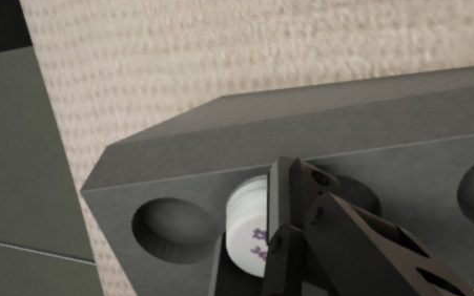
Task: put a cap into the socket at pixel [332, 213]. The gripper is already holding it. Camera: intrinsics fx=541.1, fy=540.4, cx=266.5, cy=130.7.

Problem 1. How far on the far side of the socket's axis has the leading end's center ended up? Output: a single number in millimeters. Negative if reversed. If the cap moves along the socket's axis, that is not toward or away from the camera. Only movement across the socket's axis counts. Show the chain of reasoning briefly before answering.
Leading end at (270, 209), socket at (332, 213)
Gap along the axis ≈ 3.9 mm
Pushed straight in, it lands at (271, 202)
Its miss has a component of 6.4 px toward the camera
Scale that way ≈ 2.12 px/mm
Offset = 6.4 / 2.12 = 3.0 mm
So: -3.0

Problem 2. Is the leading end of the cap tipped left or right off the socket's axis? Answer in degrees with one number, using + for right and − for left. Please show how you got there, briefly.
Leading end at (270, 209)
10 mm back along its center line: (270, 229)
If it were straight, that would be at (268, 229)
The difference has a component of 2.7 px right
At about 2.98 px/mm, that's 2.7 / 2.98 = 0.9 mm
Its tail end leans asin(0.9 / 10) = 5° that way, so its leading end points left
So: -5
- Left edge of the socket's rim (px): (283, 209)
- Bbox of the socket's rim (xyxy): [283, 175, 381, 248]
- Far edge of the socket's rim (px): (328, 248)
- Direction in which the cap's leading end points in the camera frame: [0.01, -0.55, 0.84]
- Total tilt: 5°
